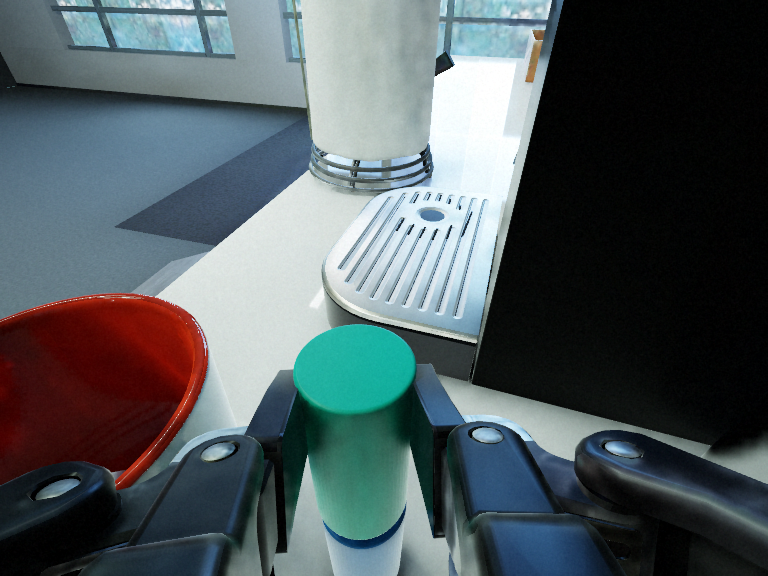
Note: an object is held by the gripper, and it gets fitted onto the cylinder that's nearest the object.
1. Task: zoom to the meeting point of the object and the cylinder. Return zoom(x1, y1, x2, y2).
zoom(260, 290, 540, 570)
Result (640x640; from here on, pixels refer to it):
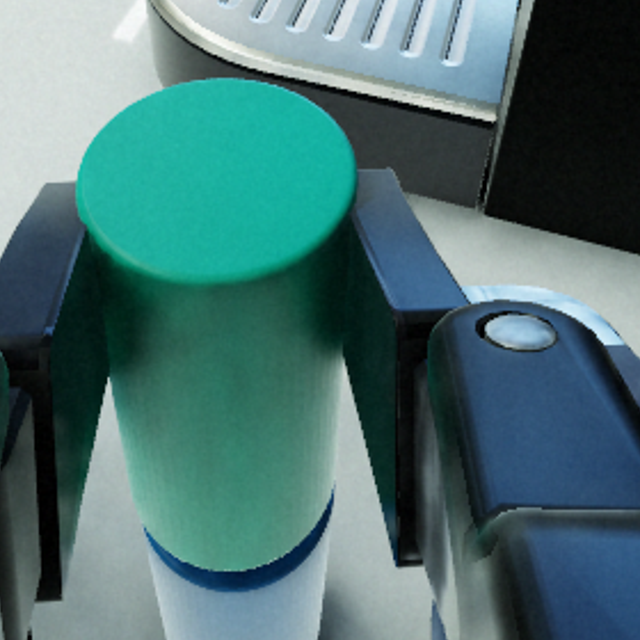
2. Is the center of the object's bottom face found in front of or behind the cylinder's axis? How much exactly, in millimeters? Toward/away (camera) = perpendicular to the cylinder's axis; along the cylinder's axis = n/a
0.8 mm in front
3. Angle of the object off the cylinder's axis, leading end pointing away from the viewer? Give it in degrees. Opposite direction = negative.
-4
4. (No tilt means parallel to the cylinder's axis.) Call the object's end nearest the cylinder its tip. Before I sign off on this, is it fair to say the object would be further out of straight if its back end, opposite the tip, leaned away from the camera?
Yes
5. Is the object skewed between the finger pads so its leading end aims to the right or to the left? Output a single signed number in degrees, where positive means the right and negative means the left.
1
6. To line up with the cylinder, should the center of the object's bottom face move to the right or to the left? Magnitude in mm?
0.3 mm right
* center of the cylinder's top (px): [236, 475]
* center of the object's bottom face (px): [233, 459]
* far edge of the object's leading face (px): [227, 365]
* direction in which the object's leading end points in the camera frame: [-0.01, 0.82, 0.57]
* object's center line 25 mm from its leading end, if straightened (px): [227, 369]
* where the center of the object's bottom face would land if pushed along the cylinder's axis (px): [234, 480]
